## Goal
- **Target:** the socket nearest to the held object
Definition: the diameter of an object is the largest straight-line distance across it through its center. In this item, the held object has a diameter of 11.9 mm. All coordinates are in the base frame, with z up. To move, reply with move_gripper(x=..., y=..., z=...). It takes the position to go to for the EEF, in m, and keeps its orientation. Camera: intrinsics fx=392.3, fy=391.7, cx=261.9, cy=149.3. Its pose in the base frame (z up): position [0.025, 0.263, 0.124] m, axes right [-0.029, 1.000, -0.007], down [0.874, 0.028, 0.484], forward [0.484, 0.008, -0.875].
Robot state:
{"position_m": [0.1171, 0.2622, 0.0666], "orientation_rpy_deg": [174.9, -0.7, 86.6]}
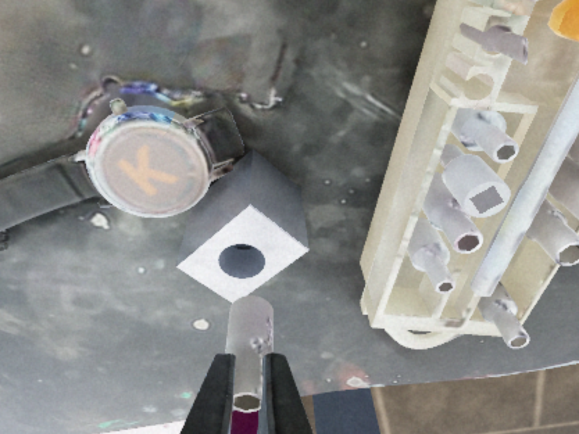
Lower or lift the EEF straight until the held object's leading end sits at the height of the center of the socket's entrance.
move_gripper(x=0.1171, y=0.2622, z=0.0506)
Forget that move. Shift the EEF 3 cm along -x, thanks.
move_gripper(x=0.0871, y=0.2622, z=0.0666)
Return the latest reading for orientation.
[174.9, -0.7, 86.6]
